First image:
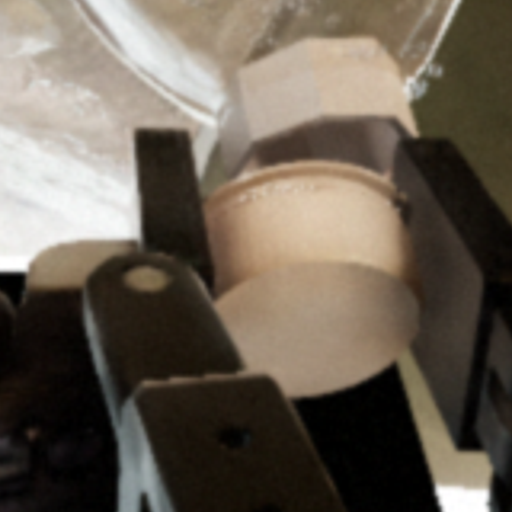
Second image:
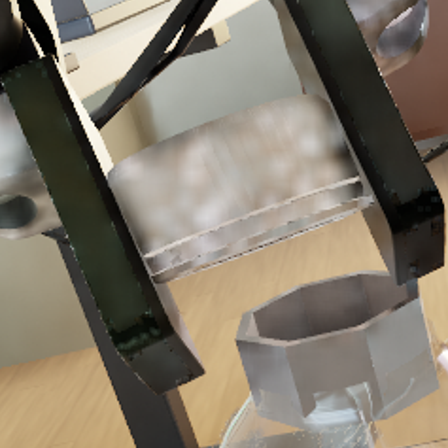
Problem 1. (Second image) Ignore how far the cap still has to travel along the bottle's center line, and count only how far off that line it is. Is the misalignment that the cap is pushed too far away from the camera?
No
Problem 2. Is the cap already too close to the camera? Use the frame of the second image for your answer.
Yes
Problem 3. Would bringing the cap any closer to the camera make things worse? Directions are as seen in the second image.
Yes
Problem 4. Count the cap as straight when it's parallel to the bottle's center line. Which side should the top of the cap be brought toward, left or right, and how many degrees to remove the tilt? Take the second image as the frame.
Right, 5°
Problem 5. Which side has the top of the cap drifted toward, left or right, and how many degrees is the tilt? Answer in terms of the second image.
Left, 5°
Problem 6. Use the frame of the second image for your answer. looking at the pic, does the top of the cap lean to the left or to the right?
left
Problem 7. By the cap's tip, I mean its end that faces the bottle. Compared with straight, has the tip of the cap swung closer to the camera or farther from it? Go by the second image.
closer
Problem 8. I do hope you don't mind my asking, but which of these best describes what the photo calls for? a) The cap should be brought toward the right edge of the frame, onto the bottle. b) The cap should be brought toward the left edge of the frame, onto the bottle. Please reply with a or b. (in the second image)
a
